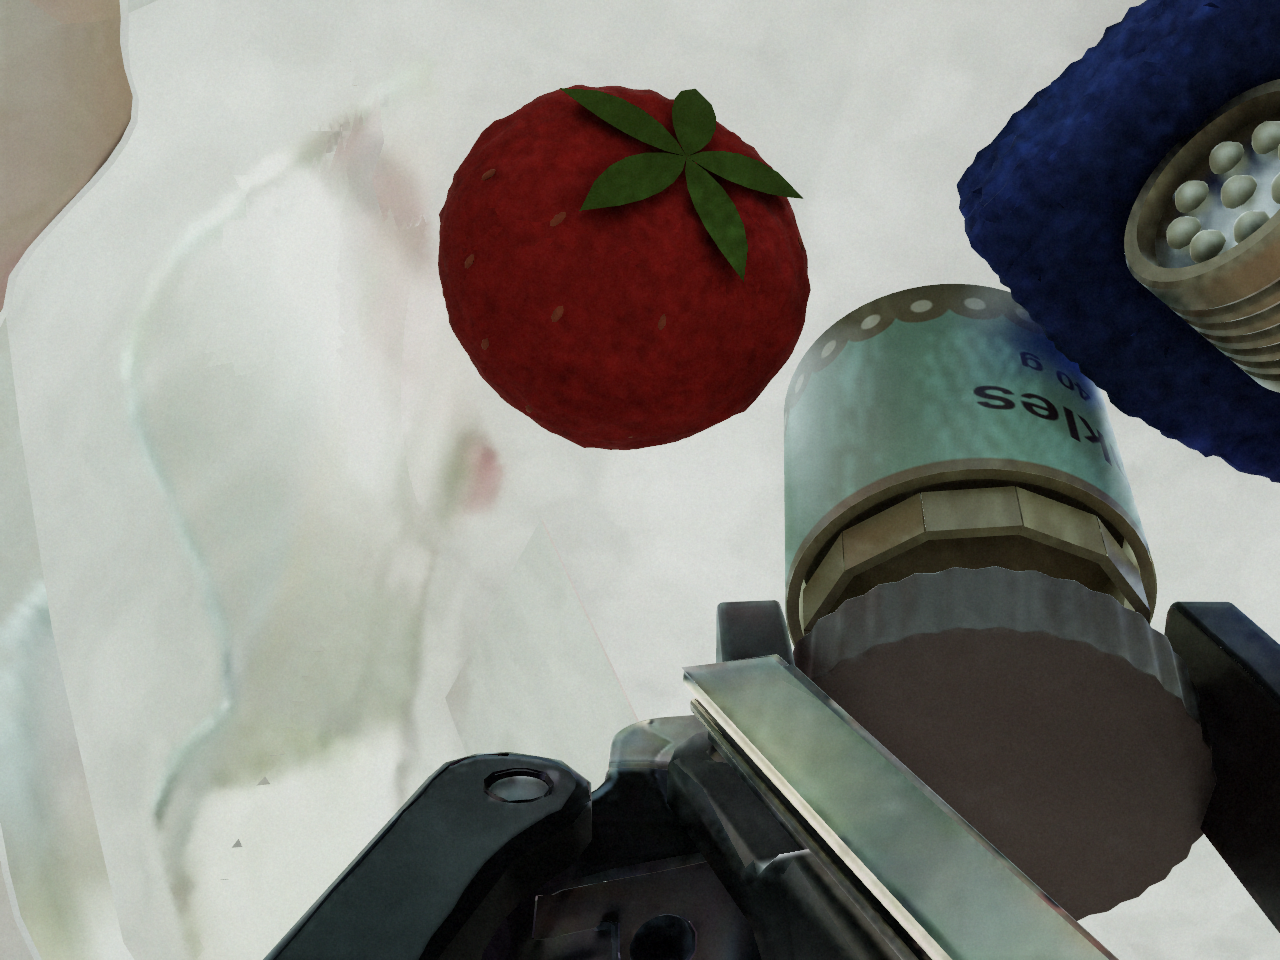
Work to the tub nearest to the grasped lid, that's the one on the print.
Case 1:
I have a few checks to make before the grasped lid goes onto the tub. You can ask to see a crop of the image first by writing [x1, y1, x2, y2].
[640, 330, 1270, 960]
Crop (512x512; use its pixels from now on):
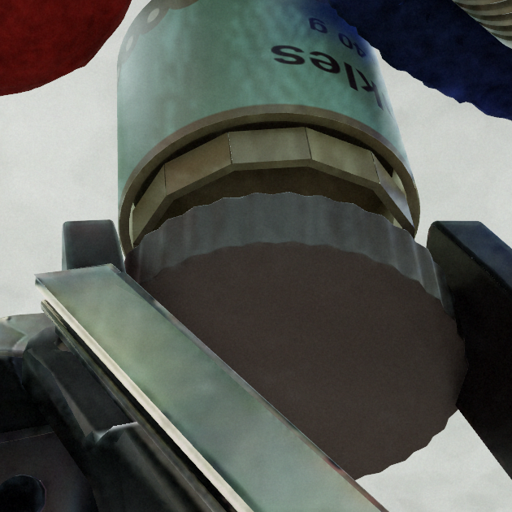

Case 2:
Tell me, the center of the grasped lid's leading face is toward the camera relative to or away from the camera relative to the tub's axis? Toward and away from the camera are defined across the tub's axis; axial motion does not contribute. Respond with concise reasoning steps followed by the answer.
Leading end at (275, 324), tub at (271, 263)
Gap along the axis ≈ 13.6 mm
Pushed straight on, it lands at (265, 254)
Its miss has a component of 8.8 px toward the camera
Scale that way ≈ 4.51 px/mm
Offset = 8.8 / 4.51 = 2.0 mm
Final answer: toward

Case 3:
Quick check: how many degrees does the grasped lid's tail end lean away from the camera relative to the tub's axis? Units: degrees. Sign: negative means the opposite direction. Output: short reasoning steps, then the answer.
Leading end at (275, 324)
10 mm back along its center line: (278, 377)
If it were straight, that would be at (283, 381)
The difference has a component of 4.2 px toward the camera
At about 4.58 px/mm, that's 4.2 / 4.58 = 0.9 mm
Its tail end leans asin(0.9 / 10) = 5° that way, so its leading end points away from the camera
Final answer: -5

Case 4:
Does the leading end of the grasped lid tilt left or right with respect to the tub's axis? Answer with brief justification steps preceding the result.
Leading end at (275, 324)
10 mm back along its center line: (278, 377)
If it were straight, that would be at (283, 381)
The difference has a component of 4.4 px left
At about 7.52 px/mm, that's 4.4 / 7.52 = 0.6 mm
Its tail end leans asin(0.6 / 10) = 3° that way, so its leading end points right
Final answer: right
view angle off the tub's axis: 47 degrees
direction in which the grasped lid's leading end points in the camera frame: [0.15, -0.58, 0.80]
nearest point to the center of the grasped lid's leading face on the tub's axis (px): (281, 332)
